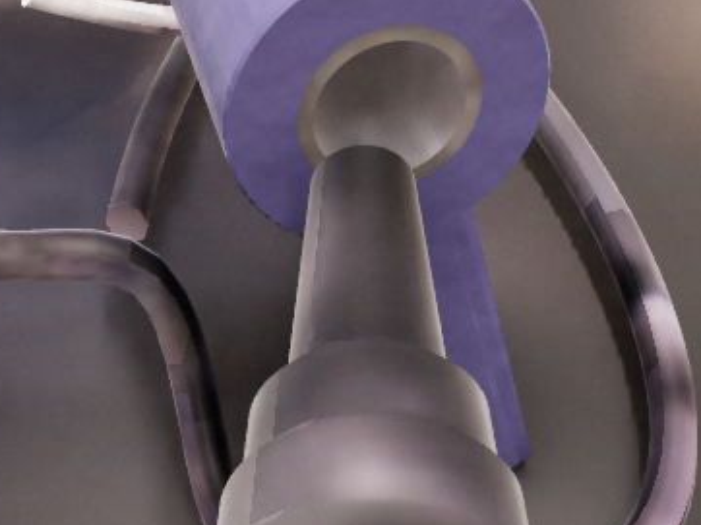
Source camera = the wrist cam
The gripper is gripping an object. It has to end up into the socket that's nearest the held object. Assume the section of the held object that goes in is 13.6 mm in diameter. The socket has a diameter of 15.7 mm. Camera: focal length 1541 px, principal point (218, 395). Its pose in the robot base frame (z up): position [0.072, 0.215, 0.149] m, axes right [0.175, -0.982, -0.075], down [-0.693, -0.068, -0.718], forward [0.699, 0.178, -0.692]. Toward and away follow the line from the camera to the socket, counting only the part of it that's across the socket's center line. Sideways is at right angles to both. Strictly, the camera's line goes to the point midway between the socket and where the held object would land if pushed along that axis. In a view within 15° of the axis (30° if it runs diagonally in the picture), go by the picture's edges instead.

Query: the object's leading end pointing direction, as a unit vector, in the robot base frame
[0.99, 0.12, 0.10]
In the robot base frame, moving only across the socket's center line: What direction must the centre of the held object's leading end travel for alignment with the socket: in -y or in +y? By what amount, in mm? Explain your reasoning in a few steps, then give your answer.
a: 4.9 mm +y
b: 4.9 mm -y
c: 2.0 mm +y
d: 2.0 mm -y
Move right ≈ 5.5 mm, along [0.34, -0.87, 0.35]
Move away from the camera ≈ 0.2 mm, along [0.13, -0.33, -0.93]
y: 5.5 × -0.87 + 0.2 × -0.33 = -4.9 mm
So: b
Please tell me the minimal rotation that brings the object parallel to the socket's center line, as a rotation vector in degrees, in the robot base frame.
[-2, 5, 14]
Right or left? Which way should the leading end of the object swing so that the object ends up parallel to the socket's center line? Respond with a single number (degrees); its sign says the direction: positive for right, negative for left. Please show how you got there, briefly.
Leading end at (362, 184)
30 mm back along its center line: (368, 428)
If it were straight, that would be at (459, 394)
The difference has a component of 97.5 px left
At about 12.16 px/mm, that's 97.5 / 12.16 = 8.0 mm
Its back end leans asin(8.0 / 30) = 15° that way, so its leading end points right
So: -15
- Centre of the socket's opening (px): (389, 111)
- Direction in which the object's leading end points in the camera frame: [0.04, -0.77, 0.64]
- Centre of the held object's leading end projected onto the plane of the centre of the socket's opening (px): (339, 135)
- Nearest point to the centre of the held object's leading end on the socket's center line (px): (415, 160)
